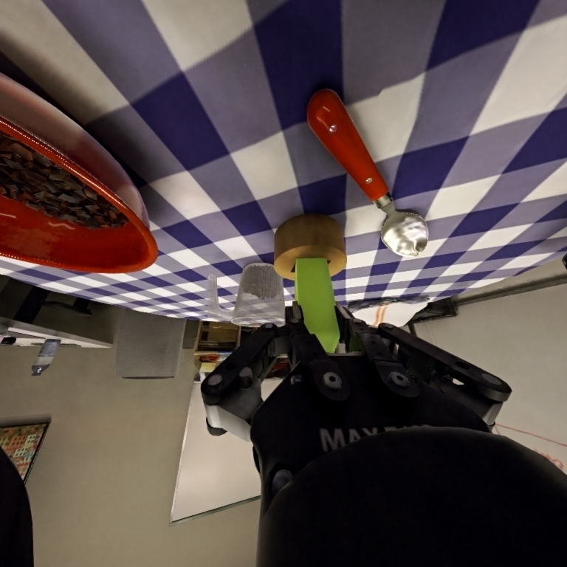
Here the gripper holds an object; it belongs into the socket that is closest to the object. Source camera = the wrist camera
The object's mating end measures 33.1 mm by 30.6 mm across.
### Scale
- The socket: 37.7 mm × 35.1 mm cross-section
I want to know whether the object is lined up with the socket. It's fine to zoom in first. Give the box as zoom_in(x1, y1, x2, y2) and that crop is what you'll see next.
zoom_in(220, 220, 370, 370)
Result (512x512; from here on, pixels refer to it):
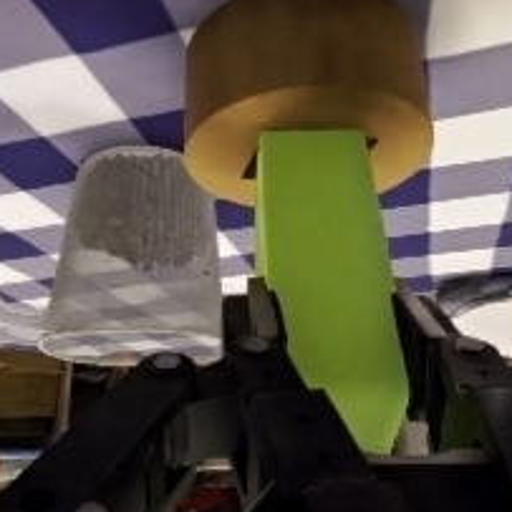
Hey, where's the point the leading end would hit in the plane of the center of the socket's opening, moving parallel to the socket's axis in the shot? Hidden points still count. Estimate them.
(305, 149)
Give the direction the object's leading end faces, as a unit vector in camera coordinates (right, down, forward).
[0.00, -0.82, 0.58]
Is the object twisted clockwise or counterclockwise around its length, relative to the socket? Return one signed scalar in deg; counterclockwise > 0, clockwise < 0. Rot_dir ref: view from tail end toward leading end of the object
+11
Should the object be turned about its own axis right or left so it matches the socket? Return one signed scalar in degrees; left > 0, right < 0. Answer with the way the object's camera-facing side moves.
-11
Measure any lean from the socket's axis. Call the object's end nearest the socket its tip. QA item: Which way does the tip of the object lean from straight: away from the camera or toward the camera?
The tip leans 11° away from the camera.
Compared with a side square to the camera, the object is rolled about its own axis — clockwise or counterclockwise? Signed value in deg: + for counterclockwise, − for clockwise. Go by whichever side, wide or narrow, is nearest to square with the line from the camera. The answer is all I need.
-12
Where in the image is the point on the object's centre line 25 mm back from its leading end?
(313, 221)
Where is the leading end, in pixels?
(305, 158)
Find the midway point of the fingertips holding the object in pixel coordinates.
(319, 309)
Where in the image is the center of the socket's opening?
(306, 160)
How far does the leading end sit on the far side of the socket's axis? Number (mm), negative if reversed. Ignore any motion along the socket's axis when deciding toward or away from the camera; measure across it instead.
-7.2
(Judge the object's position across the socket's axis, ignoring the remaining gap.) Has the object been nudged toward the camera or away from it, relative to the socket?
Toward it
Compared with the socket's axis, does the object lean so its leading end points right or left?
left
